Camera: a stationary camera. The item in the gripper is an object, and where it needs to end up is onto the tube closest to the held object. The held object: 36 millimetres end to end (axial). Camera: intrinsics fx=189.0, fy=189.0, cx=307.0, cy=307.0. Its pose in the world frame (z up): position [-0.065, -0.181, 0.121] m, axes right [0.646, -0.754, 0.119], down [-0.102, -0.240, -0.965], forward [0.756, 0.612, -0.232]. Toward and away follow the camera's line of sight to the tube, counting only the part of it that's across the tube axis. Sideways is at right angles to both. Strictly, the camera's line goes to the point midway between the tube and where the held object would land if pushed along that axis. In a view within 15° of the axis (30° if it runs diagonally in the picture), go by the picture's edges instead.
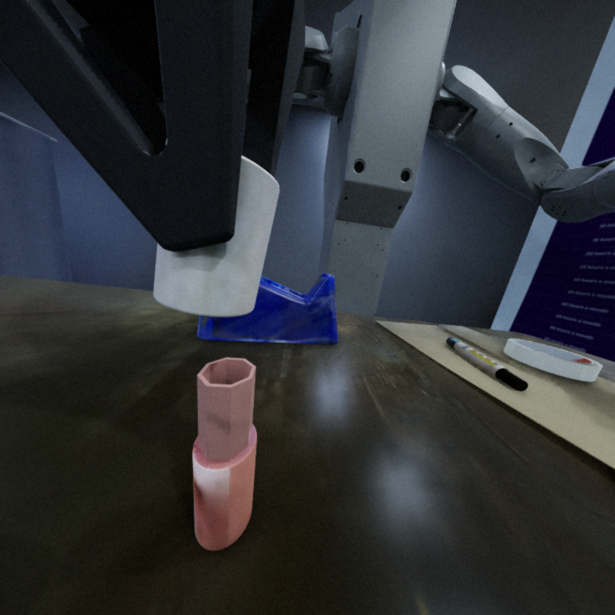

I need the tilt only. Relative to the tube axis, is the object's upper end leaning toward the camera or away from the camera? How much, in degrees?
4° toward
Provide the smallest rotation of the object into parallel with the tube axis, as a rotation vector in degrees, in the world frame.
[-7, -5, 0]
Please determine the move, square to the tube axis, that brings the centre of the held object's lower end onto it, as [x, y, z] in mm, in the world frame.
[9.1, 4.7, 0.0]
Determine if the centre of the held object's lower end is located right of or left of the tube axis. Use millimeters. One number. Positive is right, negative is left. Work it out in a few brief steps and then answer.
Leading end at (209, 301), tube at (228, 370)
Gap along the axis ≈ 29.2 mm
Pushed straight on, it lands at (209, 386)
Its miss has a component of 19.1 px left
Scale that way ≈ 3.09 px/mm
Offset = 19.1 / 3.09 = 6.2 mm
Answer: -6.2
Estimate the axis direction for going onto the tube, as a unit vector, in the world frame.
[0.00, 0.00, -1.00]
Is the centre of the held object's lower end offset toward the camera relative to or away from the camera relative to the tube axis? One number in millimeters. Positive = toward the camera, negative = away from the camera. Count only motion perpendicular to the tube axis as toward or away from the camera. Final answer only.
+8.2
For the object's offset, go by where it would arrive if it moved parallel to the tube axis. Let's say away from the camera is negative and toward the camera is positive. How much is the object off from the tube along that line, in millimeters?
+8.2 mm
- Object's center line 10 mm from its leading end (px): (214, 268)
